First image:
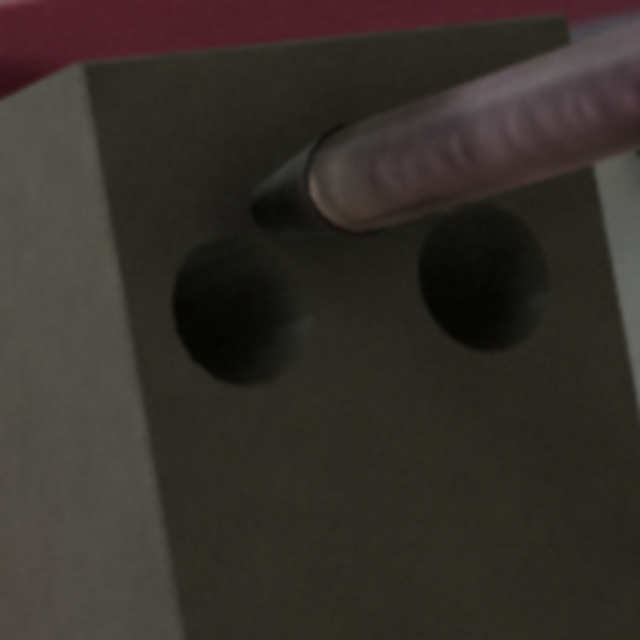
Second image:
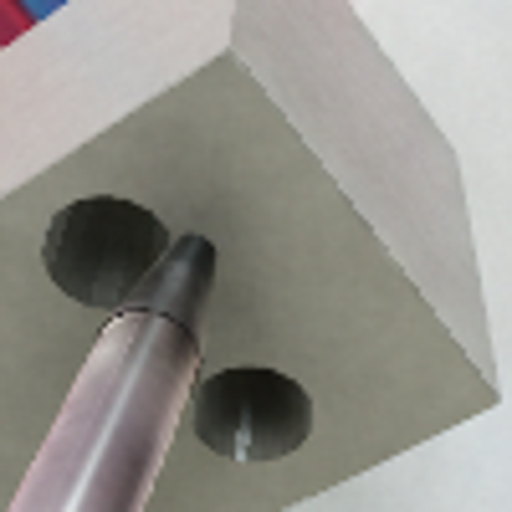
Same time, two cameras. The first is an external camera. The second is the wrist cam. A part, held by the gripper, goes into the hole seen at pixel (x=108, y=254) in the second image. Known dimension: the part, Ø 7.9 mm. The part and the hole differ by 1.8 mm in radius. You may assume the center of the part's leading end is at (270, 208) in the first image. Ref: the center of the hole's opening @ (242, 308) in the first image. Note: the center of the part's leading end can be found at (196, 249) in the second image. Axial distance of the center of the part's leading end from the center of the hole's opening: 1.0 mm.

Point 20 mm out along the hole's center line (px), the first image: (379, 262)
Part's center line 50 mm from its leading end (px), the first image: (560, 112)
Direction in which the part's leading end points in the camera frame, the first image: [-0.26, 0.07, 0.96]
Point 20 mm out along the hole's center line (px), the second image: (70, 403)
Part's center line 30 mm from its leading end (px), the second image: (99, 462)
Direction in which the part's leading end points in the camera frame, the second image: [0.23, -0.42, 0.88]
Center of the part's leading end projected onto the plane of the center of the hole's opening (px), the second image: (197, 242)
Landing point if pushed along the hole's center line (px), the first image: (263, 211)

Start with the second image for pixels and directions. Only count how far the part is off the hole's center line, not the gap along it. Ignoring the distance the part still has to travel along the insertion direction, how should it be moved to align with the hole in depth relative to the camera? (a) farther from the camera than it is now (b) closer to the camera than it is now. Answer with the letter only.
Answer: a

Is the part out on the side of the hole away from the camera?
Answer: No

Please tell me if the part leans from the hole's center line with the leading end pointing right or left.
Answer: Right

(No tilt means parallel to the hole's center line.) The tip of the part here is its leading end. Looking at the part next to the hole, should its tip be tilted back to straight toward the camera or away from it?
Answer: Its tip should be tilted back toward the camera.

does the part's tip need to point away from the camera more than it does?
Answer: no

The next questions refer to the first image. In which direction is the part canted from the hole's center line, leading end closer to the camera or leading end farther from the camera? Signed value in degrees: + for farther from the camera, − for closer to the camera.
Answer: 9

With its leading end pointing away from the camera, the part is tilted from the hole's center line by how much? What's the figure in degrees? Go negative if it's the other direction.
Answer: 9
